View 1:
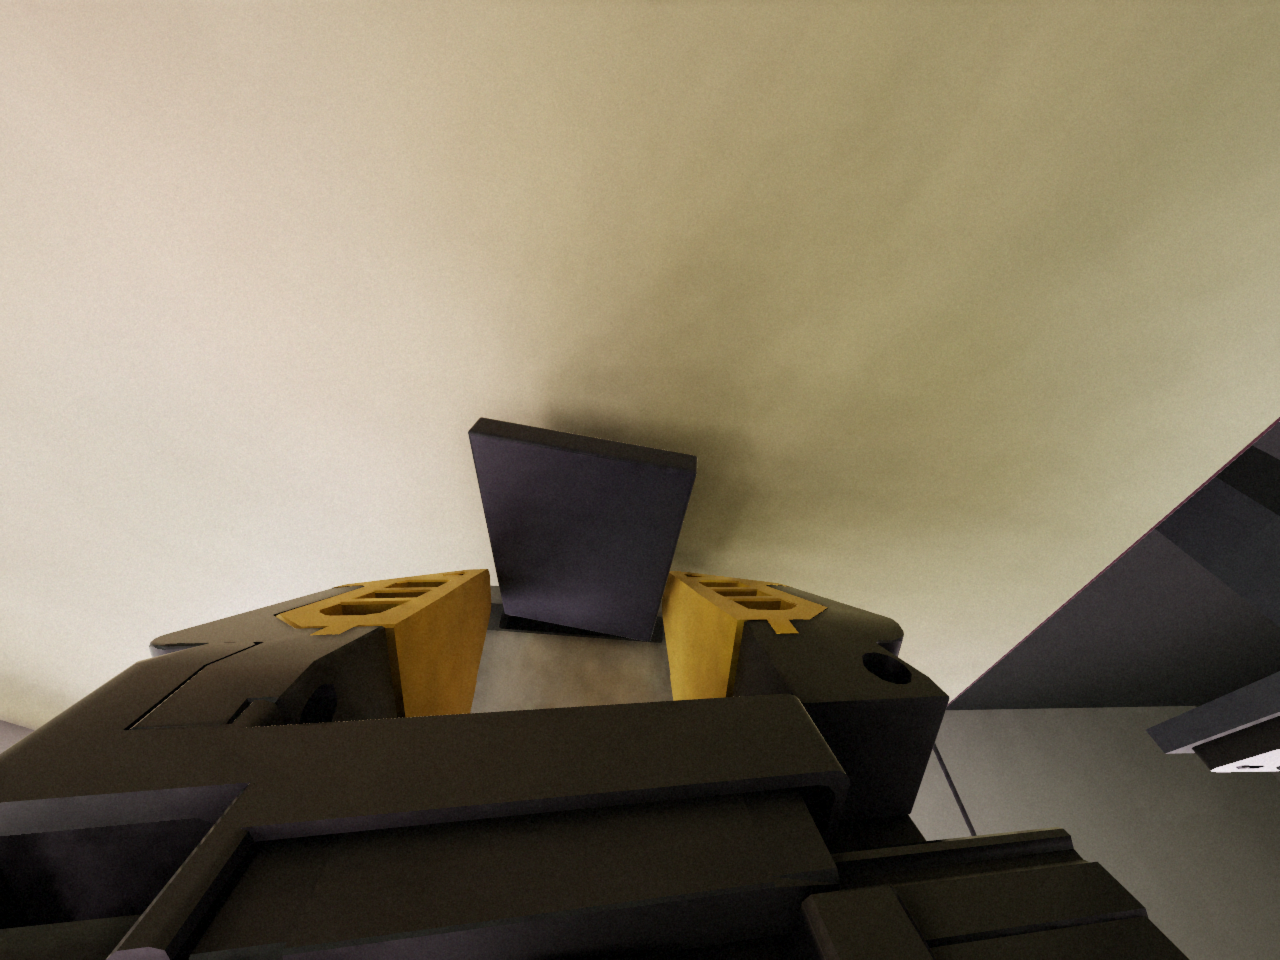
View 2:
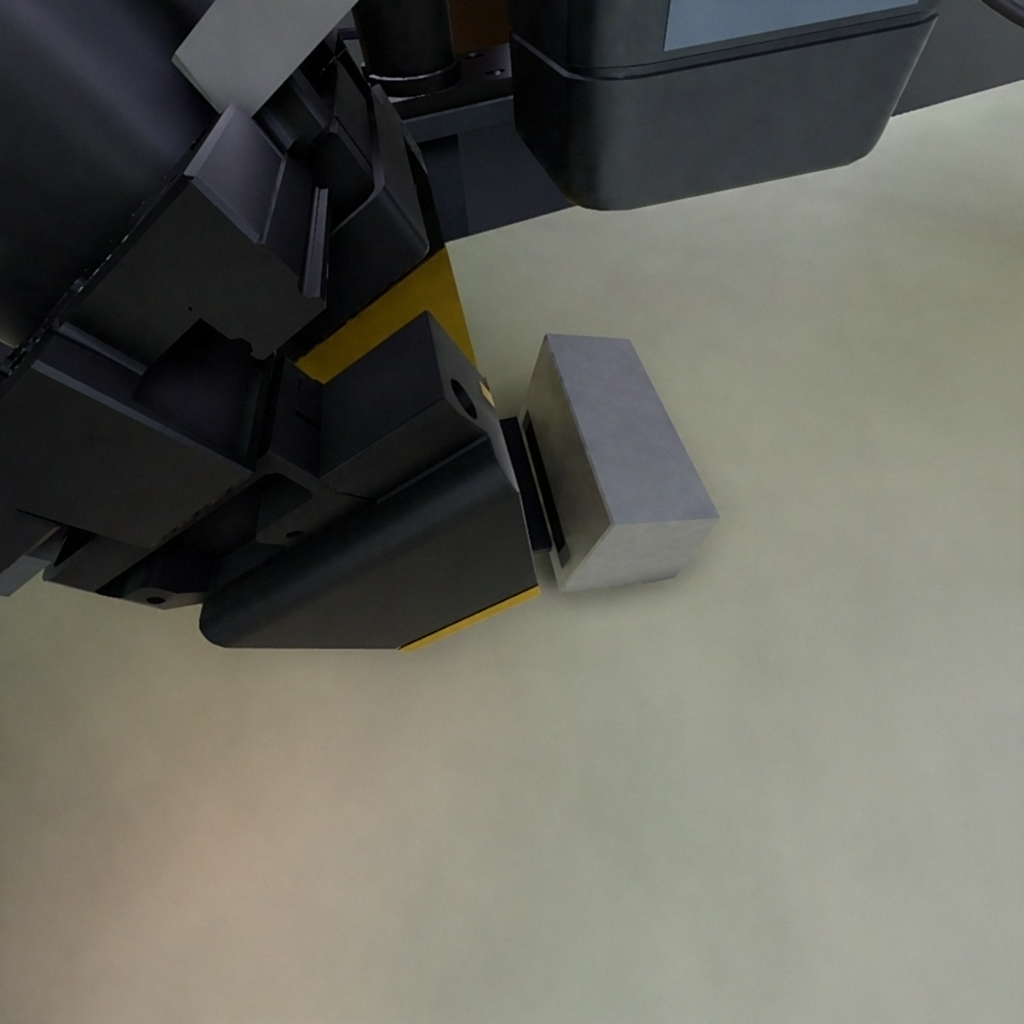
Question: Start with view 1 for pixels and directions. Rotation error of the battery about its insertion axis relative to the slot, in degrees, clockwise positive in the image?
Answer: +7

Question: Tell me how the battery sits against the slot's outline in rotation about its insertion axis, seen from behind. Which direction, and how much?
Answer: Clockwise, 7 degrees

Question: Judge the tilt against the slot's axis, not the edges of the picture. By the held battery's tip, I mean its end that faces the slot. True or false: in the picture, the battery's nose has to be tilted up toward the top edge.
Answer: True

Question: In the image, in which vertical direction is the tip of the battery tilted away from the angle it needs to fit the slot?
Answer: Down

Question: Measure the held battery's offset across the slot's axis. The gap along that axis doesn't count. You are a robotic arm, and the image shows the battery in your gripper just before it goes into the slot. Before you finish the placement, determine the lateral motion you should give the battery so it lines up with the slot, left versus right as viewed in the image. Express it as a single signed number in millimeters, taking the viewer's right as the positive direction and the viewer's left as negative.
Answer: -1.0 mm

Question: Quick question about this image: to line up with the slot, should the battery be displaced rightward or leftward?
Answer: It should be displaced leftward.
